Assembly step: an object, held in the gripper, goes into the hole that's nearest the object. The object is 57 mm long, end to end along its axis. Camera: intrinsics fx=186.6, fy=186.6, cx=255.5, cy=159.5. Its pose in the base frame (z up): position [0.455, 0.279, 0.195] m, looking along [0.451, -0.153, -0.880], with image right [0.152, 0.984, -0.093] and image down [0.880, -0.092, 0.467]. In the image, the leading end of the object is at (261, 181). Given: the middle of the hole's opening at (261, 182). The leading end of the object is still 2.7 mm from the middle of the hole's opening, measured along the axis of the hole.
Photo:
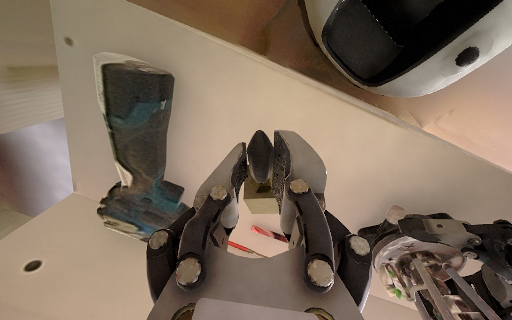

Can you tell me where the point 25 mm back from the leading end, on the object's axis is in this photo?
(260, 163)
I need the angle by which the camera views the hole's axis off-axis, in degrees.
25.3
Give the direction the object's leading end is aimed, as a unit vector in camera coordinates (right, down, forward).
[0.04, 0.65, 0.76]
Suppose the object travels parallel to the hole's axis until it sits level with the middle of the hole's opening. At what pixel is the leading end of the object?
(261, 182)
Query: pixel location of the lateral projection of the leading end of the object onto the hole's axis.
(261, 181)
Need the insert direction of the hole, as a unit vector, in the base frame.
[0.86, -0.04, -0.51]
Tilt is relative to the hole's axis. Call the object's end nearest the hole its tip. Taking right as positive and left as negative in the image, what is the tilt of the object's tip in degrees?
-7.5°
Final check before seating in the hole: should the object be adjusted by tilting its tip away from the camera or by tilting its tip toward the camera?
It should be adjusted by tilting its tip 8.0° away from the camera.
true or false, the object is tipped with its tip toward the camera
true
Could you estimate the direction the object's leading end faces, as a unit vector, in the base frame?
[0.92, -0.13, -0.36]
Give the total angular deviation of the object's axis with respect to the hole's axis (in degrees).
11.0
